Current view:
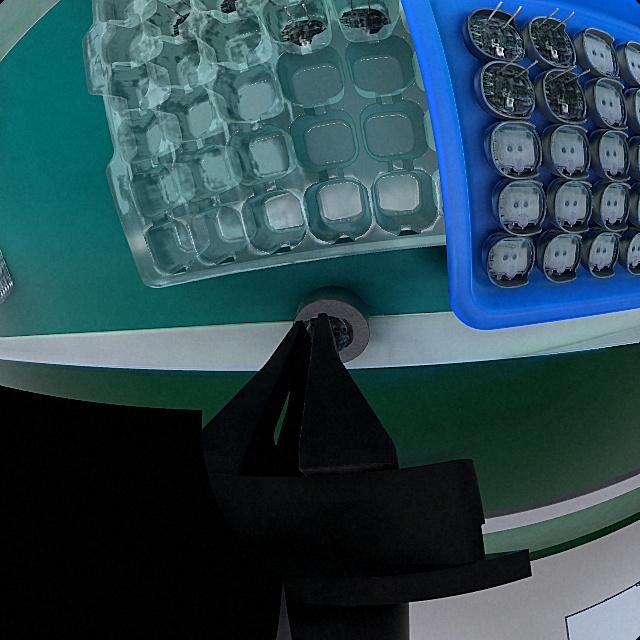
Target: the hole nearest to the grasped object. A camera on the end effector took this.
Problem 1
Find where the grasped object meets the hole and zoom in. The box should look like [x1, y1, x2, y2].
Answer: [260, 250, 390, 380]
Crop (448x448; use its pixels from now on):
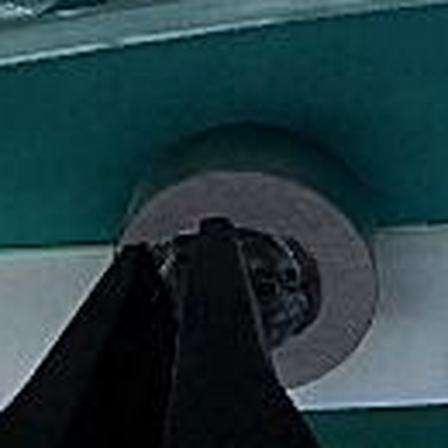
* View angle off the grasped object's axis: 27°
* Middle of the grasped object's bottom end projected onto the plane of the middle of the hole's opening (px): x=234, y=210
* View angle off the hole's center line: 34°
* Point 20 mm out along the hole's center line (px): x=230, y=362
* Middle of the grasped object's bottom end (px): x=217, y=295

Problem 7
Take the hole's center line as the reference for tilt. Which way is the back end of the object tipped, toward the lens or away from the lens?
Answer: Toward the lens
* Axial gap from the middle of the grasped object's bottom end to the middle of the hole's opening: 25 mm
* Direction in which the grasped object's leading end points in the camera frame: [0.10, -0.40, 0.91]

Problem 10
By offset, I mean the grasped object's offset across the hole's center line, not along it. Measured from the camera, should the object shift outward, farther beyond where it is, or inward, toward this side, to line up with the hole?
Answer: Outward
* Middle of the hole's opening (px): x=243, y=290

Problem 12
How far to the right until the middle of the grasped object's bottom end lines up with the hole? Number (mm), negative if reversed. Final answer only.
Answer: 4

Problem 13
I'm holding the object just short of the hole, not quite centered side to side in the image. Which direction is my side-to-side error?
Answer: Leftward.
